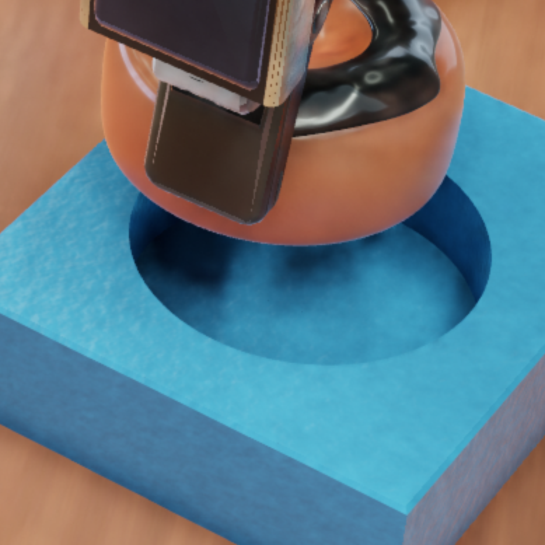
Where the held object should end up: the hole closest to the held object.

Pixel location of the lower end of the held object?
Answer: [275, 143]

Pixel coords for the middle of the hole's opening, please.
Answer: [310, 240]

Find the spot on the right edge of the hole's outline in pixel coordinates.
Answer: [491, 261]

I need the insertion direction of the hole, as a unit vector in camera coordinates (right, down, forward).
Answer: [-0.09, 0.74, 0.66]

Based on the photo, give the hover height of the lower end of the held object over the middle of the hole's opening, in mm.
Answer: 11

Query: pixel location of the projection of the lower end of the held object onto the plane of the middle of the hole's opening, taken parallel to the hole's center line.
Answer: [269, 193]

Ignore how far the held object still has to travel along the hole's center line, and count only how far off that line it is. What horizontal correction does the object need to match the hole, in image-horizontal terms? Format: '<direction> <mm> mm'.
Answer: right 8 mm

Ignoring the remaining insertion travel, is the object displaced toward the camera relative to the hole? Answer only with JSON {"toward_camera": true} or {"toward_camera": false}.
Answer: {"toward_camera": false}

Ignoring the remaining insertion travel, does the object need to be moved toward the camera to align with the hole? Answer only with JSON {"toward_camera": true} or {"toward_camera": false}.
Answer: {"toward_camera": true}

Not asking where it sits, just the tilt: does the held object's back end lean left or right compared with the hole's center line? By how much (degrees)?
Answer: 1.5° right

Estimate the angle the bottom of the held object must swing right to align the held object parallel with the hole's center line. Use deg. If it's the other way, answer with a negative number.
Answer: 1.5

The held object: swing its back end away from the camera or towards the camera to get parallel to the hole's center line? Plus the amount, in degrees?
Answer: 3.1° towards

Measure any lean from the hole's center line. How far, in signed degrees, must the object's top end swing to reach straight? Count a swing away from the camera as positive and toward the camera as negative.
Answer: -3.1°
